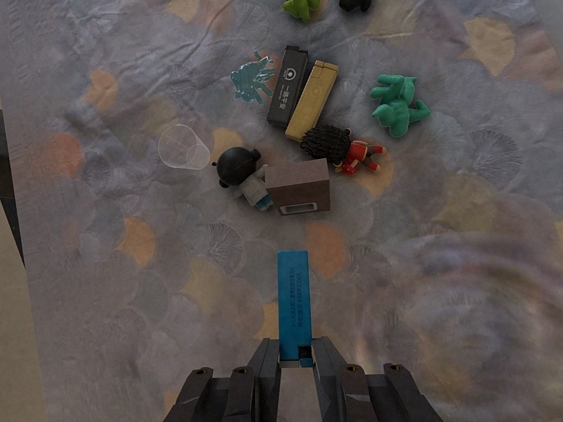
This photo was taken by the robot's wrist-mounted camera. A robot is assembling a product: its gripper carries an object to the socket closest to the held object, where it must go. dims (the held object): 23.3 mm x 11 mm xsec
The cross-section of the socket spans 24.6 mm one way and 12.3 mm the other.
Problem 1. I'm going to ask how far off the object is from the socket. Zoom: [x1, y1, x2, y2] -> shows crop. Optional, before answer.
[190, 150, 430, 390]
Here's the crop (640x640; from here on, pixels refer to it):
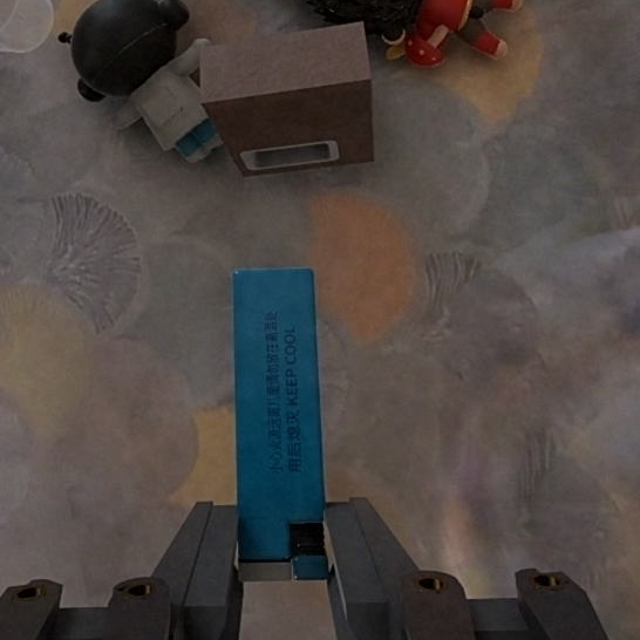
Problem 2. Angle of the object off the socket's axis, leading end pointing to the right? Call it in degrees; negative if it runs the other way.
2
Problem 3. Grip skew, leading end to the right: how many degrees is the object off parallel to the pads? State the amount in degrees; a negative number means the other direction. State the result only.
1
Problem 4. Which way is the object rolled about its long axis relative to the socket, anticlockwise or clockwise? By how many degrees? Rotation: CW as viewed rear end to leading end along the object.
Clockwise, 9°
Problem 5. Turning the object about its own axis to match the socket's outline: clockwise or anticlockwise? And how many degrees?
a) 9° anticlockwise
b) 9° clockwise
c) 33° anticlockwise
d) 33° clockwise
a
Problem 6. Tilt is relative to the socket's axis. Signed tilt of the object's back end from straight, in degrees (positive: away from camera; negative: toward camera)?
+12°
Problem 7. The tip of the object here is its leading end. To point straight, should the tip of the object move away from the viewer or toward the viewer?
away
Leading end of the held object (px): (272, 269)
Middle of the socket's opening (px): (290, 156)
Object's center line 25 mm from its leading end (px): (275, 359)
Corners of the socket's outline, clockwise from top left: (247, 152), (327, 142), (331, 159), (255, 168)
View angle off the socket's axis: 65°
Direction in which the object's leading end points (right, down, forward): [-0.03, -0.98, 0.21]
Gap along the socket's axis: 36 mm
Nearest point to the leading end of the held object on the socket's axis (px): (298, 267)
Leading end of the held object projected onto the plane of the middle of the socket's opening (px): (266, 157)
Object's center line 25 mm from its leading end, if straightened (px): (278, 359)
